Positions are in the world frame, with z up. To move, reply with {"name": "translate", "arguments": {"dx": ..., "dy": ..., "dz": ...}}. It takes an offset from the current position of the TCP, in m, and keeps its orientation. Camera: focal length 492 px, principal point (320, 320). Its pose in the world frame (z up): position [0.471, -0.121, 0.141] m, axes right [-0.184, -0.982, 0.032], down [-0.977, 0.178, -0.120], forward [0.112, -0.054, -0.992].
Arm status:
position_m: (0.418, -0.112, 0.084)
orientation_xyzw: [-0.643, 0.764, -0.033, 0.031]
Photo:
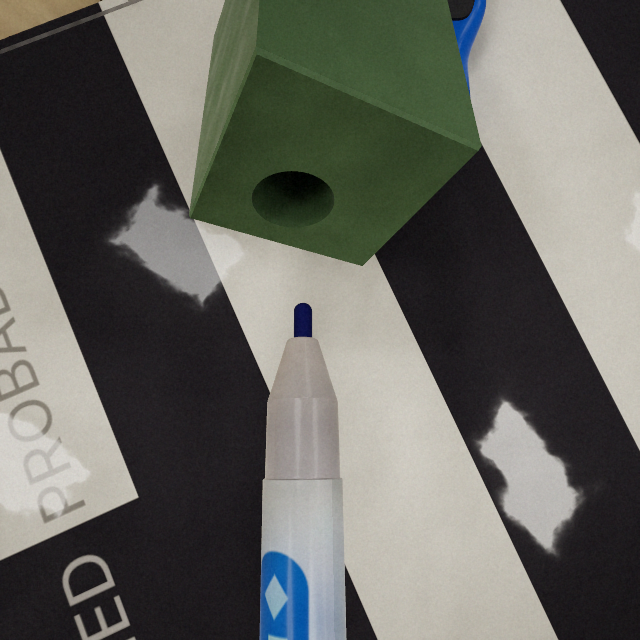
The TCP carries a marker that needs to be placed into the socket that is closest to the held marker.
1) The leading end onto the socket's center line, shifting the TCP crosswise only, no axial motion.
{"name": "translate", "arguments": {"dx": 0.002, "dy": 0.001, "dz": 0.006}}
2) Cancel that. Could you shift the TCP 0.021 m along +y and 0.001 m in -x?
{"name": "translate", "arguments": {"dx": -0.001, "dy": 0.021, "dz": 0.000}}
